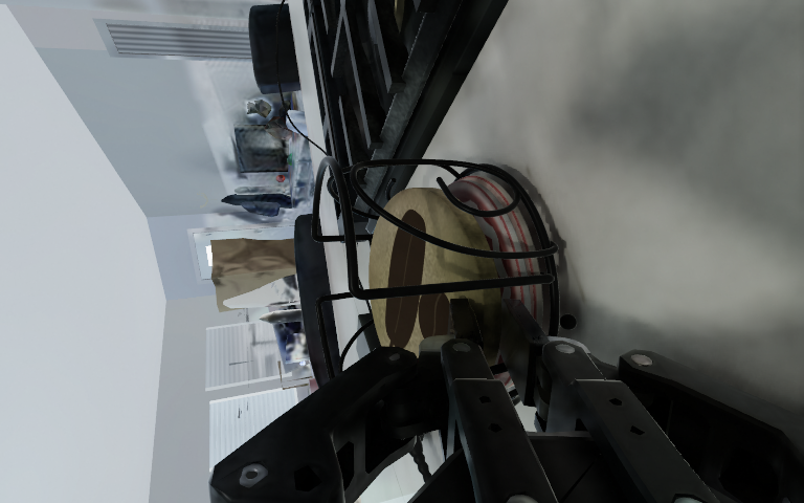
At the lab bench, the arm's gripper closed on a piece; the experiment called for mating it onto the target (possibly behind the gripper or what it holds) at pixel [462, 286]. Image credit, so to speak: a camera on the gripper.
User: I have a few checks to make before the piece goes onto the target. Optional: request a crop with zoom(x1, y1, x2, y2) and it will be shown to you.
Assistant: zoom(200, 30, 660, 490)
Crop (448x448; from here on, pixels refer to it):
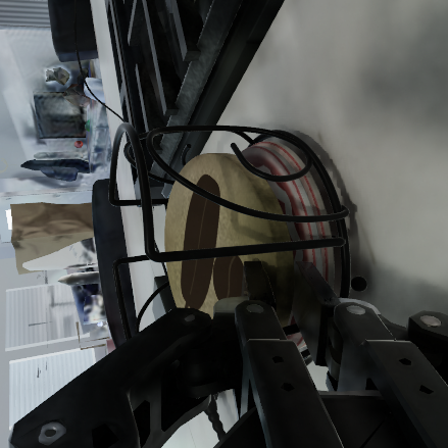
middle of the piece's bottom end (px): [224, 256]
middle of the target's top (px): [255, 249]
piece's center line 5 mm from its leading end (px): [216, 257]
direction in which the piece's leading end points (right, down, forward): [0.87, -0.07, 0.48]
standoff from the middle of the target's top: 16.7 mm
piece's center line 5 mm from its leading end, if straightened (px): [215, 257]

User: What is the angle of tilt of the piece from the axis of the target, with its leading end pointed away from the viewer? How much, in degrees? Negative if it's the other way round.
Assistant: 11

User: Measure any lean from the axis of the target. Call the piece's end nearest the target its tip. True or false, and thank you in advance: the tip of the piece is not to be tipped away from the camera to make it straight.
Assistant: True
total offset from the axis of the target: 1.4 mm
